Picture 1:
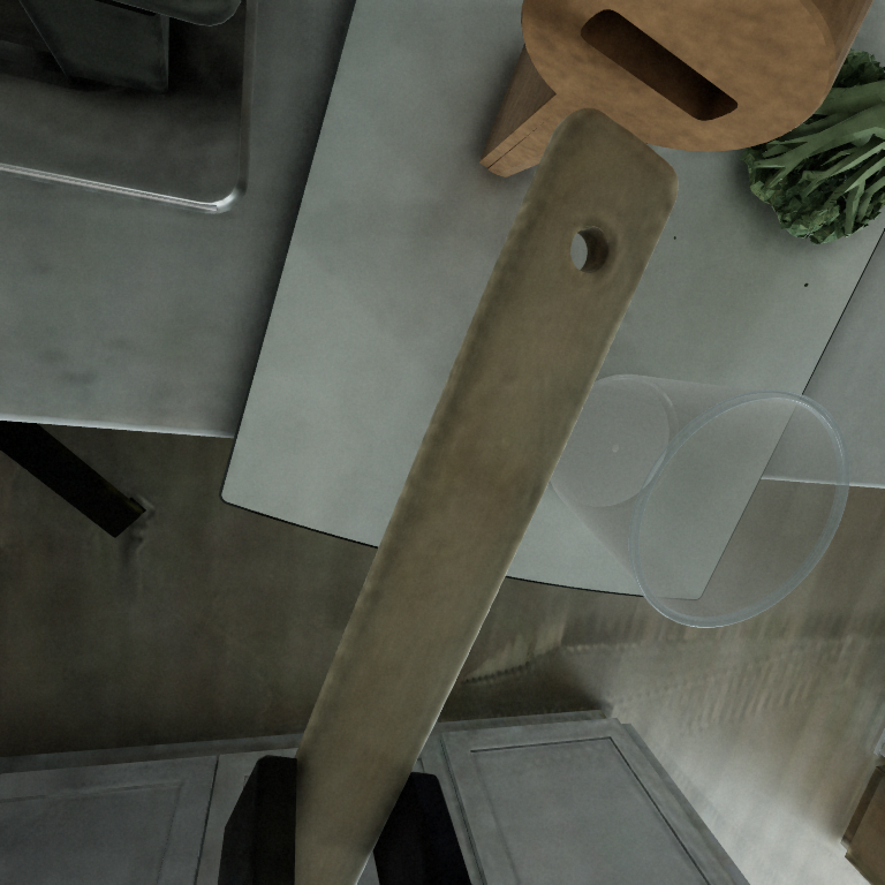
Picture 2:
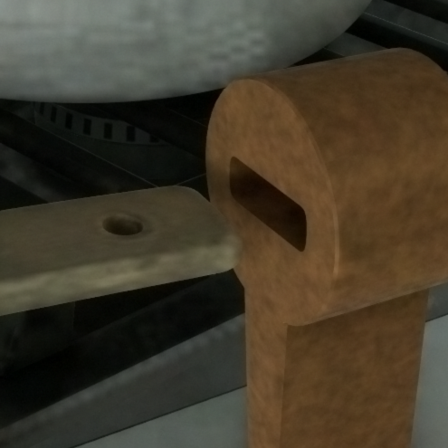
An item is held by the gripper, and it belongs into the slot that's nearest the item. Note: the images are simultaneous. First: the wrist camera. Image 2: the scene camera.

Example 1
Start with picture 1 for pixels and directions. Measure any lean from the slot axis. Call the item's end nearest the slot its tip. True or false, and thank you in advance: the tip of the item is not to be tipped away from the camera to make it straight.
True
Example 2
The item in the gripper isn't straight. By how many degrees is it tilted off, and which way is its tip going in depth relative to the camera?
4°, tip away from the camera
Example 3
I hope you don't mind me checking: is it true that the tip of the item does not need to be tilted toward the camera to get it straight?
No
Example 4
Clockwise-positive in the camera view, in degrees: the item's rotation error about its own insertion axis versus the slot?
3°
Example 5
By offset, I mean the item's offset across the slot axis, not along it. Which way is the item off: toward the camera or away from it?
Away from the camera, 1.8 mm.
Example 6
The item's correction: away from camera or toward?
Toward the camera.
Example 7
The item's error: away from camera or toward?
Away from the camera.
